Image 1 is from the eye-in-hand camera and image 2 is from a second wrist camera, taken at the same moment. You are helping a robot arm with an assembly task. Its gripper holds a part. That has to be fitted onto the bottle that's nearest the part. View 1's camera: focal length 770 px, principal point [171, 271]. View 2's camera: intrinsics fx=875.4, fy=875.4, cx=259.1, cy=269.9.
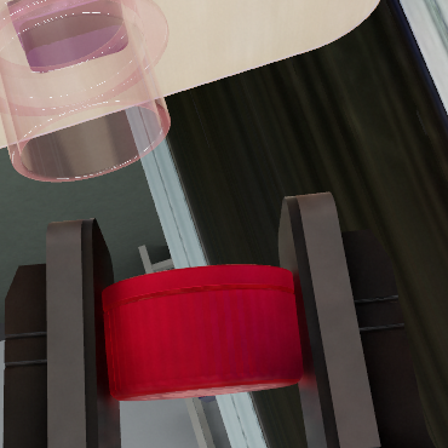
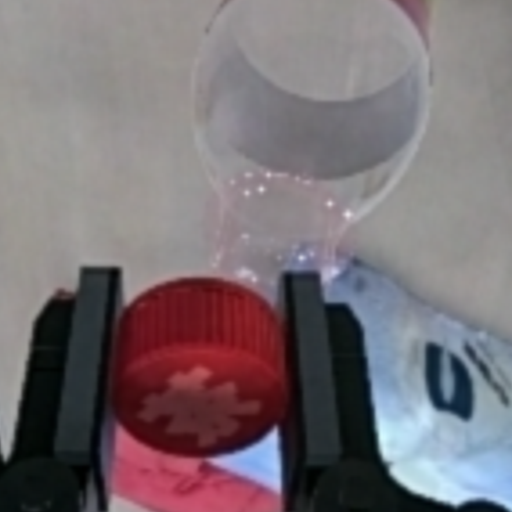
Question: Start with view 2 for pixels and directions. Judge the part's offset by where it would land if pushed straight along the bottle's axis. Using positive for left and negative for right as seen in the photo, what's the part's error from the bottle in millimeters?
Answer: +9.6 mm

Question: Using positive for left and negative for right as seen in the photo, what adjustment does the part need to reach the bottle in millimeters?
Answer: -9.6 mm

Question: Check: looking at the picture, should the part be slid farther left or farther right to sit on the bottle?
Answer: Farther right

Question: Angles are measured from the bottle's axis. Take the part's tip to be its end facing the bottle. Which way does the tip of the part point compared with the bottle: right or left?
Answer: Left

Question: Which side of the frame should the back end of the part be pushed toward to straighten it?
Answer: Left

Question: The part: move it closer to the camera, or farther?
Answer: Farther

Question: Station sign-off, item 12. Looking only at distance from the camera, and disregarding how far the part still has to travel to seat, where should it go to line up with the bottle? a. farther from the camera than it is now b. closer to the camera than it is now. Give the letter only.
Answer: a

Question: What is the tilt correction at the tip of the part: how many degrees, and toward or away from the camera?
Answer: 4° toward the camera

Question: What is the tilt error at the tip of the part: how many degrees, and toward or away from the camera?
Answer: 4° away from the camera
